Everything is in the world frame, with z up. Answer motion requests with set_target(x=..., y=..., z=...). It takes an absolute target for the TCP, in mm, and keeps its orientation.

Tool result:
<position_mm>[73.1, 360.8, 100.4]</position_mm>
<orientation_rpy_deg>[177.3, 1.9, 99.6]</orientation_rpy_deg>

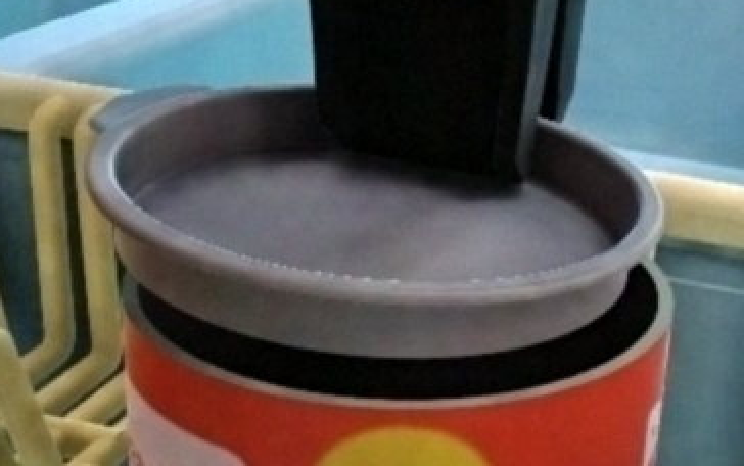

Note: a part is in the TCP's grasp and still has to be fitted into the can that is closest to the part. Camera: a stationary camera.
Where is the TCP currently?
[73.1, 360.8, 100.4]
